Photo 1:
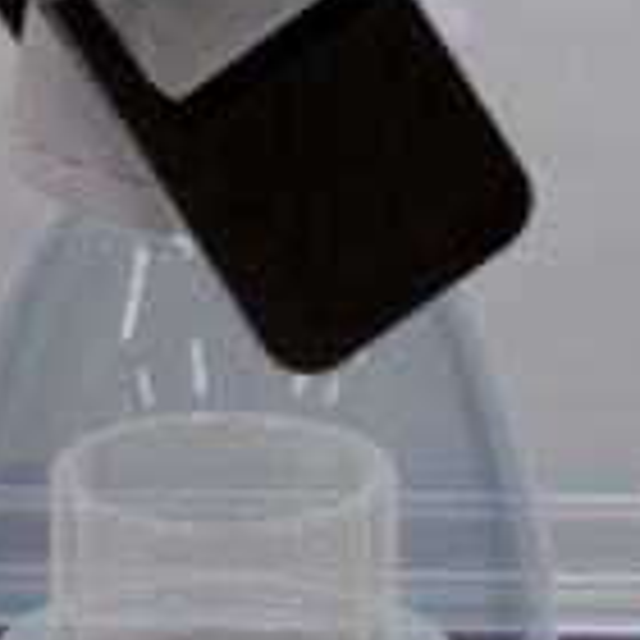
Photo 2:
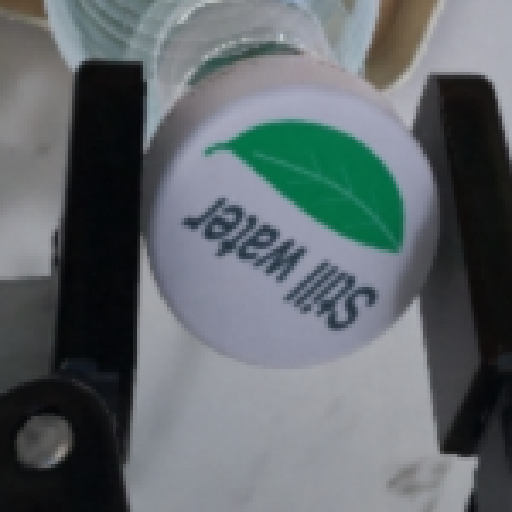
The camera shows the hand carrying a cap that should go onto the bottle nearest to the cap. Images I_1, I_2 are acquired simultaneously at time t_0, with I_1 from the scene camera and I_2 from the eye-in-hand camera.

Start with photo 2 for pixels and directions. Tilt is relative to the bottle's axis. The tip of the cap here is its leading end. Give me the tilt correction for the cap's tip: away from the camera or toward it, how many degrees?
Toward the camera, 9°

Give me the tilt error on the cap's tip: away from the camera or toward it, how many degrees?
Away from the camera, 9°

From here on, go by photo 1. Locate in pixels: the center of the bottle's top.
[223, 467]

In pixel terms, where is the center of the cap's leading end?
[224, 185]

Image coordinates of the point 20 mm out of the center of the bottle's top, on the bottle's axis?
[224, 209]

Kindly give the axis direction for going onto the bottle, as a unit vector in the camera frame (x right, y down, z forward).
[-0.03, 0.95, 0.32]

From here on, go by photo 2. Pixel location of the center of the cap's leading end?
[280, 190]

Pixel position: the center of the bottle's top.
[259, 119]

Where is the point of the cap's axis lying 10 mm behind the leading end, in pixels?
[291, 215]

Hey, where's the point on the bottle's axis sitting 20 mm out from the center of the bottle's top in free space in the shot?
[278, 183]

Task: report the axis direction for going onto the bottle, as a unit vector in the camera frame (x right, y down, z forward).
[-0.22, -0.29, 0.93]

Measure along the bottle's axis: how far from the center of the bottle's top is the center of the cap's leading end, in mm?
22 mm

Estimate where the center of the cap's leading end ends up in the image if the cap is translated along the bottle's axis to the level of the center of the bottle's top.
[258, 119]

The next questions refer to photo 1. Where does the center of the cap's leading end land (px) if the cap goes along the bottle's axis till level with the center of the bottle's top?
[223, 467]

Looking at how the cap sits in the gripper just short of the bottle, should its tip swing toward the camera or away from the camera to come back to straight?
Its tip should swing 4° away from the camera.

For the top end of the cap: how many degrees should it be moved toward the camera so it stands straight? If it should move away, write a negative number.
+4°
